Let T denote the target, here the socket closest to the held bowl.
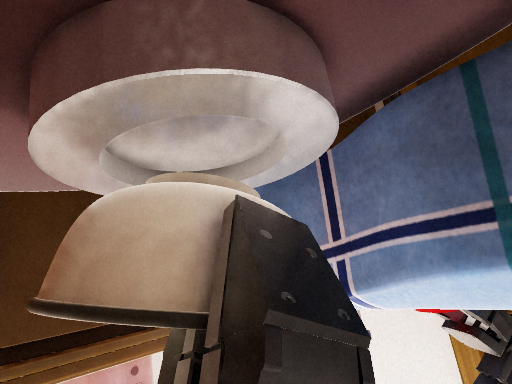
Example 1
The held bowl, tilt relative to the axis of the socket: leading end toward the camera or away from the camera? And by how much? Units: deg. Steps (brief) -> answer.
If it were straight, the held bowl would be seen about 74° from end-on
It's seen about 72° from end-on
Its back end leans 74 - 72 = 2° toward the camera, so its leading end points away from the camera
Answer: Away, 2 degrees
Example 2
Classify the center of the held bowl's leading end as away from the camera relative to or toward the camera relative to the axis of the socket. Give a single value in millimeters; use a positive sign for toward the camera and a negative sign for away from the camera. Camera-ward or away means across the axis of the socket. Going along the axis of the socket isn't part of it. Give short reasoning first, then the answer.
Leading end at (204,194), socket at (200,161)
Gap along the axis ≈ 15.4 mm
Pushed straight in, it lands at (200,163)
Its miss has a component of 1.4 px away from the camera
Scale that way ≈ 0.81 px/mm
Offset = 1.4 / 0.81 = 1.7 mm
Answer: -1.7
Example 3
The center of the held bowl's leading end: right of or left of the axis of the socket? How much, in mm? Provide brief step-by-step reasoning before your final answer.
Leading end at (204,194), socket at (200,161)
Gap along the axis ≈ 15.4 mm
Pushed straight in, it lands at (200,163)
Its miss has a component of 0.3 px right
Scale that way ≈ 2.19 px/mm
Offset = 0.3 / 2.19 = 0.1 mm
Answer: Right, 0.1 mm
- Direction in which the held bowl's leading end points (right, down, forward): [0.06, -0.94, 0.34]
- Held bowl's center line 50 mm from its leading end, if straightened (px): (218,311)
